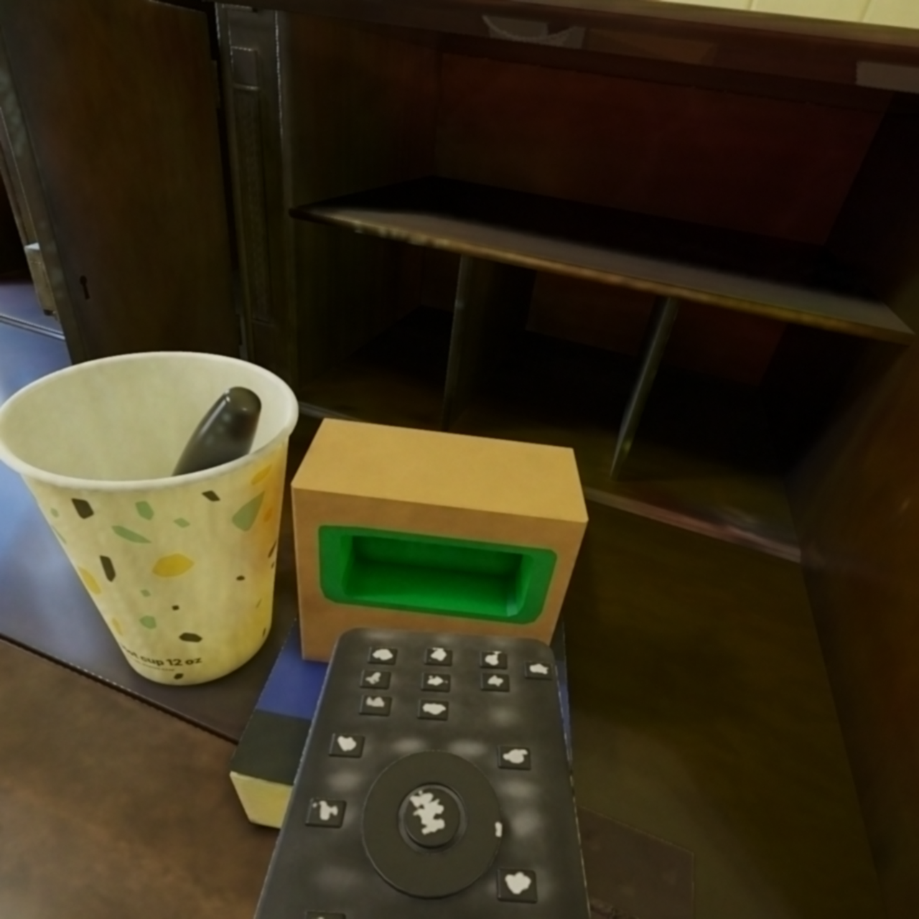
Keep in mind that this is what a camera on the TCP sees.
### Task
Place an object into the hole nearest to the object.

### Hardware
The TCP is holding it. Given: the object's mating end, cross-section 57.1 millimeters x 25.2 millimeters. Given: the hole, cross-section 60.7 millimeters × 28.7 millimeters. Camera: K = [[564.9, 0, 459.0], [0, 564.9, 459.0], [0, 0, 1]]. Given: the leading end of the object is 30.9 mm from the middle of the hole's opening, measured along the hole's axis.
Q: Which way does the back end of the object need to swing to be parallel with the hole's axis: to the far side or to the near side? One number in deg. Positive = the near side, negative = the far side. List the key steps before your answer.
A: If it were straight, the object would be seen about 53° from end-on
It's seen about 49° from end-on
Its back end leans 53 - 49 = 4° to the near side, so its leading end points to the far side
Final answer: -4
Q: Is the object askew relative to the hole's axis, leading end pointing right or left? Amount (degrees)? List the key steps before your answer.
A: Leading end at (444, 660)
50 mm back along its center line: (429, 861)
If it were straight, that would be at (427, 869)
The difference has a component of 1.3 px right
At about 4.96 px/mm, that's 1.3 / 4.96 = 0.3 mm
Its back end leans asin(0.3 / 50) = 0° that way
Final answer: 0 degrees
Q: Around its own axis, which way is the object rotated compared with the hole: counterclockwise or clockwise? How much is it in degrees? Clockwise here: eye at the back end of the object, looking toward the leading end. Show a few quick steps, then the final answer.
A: Across its leading end, its midline runs from (349, 654) to (540, 666)
Matched to the hole, that would run from (349, 650) to (539, 671)
So it's rolled about 4° counterclockwise
Final answer: 4 degrees counterclockwise
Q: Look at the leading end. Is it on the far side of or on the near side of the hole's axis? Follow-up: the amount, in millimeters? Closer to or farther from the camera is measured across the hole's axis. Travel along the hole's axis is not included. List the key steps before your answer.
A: Leading end at (444, 660), hole at (434, 577)
Gap along the axis ≈ 30.9 mm
Pushed straight in, it lands at (451, 579)
Its miss has a component of 0.4 px to the far side
Scale that way ≈ 2.22 px/mm
Offset = 0.4 / 2.22 = 0.2 mm
Final answer: 0.2 mm to the far side
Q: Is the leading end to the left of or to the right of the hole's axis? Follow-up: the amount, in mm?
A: 5.7 mm right
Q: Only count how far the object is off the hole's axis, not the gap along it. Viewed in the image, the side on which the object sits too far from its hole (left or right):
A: Right
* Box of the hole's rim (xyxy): [340, 532, 535, 617]
